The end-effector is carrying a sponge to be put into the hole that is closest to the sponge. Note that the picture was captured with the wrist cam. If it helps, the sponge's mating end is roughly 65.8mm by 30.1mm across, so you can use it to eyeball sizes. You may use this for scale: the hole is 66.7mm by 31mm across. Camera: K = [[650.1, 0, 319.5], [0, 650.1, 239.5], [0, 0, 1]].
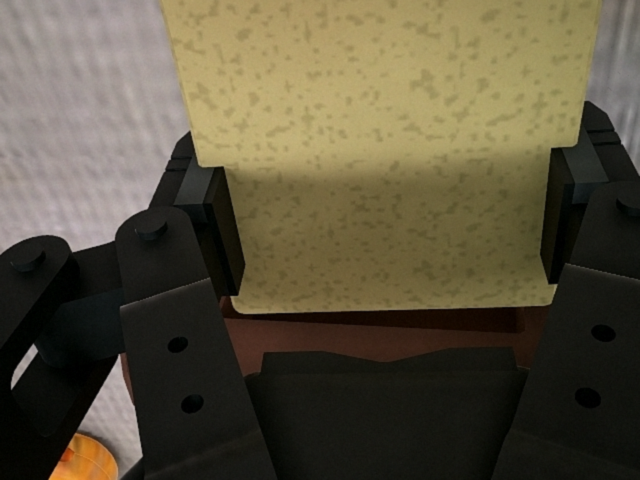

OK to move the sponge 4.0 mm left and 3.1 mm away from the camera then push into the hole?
Not yet. Tilt the sponge's rear end 5° toward the camera, pivoting on its leading end. Roll it 6° clockwise, as seen from its rear end. Then make that move, and guide it straight in.

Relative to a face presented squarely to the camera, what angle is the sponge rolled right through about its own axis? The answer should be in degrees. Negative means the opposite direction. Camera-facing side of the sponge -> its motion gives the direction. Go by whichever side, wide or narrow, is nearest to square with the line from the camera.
-2
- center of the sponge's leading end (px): (389, 267)
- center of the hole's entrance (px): (372, 275)
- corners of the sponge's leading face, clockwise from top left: (257, 234), (528, 223), (555, 309), (234, 316)
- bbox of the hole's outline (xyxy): [216, 229, 526, 333]
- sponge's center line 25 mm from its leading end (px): (383, 169)
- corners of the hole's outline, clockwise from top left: (251, 229), (519, 235), (526, 333), (216, 317)
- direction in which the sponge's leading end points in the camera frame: [0.11, 0.81, 0.57]
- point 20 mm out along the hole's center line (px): (365, 206)
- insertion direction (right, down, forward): [0.13, 0.76, 0.64]
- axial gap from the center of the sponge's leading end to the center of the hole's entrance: 4.8 mm
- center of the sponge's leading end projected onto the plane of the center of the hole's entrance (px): (390, 283)
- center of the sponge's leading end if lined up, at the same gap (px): (370, 260)
